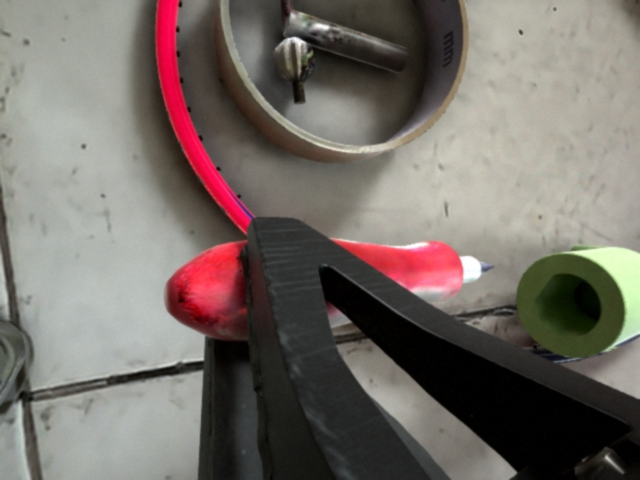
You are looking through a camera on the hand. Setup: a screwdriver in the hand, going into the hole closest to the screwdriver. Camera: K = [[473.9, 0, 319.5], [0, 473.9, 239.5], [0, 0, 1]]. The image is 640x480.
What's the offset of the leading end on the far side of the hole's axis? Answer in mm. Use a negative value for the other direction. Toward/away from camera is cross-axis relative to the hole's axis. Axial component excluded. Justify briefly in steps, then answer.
Leading end at (494, 266), hole at (566, 305)
Gap along the axis ≈ 21.3 mm
Pushed straight in, it lands at (525, 262)
Its miss has a component of 27.2 px farther from the camera
Scale that way ≈ 2.87 px/mm
Offset = 27.2 / 2.87 = 9.5 mm
So: 9.5
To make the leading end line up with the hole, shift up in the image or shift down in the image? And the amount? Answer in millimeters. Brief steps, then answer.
Leading end at (494, 266), hole at (566, 305)
Gap along the axis ≈ 21.3 mm
Pushed straight in, it lands at (525, 262)
Its miss has a component of 49.7 px up in the image
Scale that way ≈ 2.95 px/mm
Offset = 49.7 / 2.95 = 16.8 mm
So: down, 16.8 mm
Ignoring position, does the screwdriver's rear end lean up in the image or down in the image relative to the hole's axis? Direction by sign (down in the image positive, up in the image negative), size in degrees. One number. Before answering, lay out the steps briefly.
Leading end at (494, 266)
50 mm back along its center line: (394, 276)
If it were straight, that would be at (394, 280)
The difference has a component of 4.1 px up in the image
At about 3.88 px/mm, that's 4.1 / 3.88 = 1.1 mm
Its rear end leans asin(1.1 / 50) = 1° that way, so its leading end points down in the image
So: -1
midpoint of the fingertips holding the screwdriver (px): (252, 272)
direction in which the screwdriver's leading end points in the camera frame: [0.76, -0.01, 0.65]
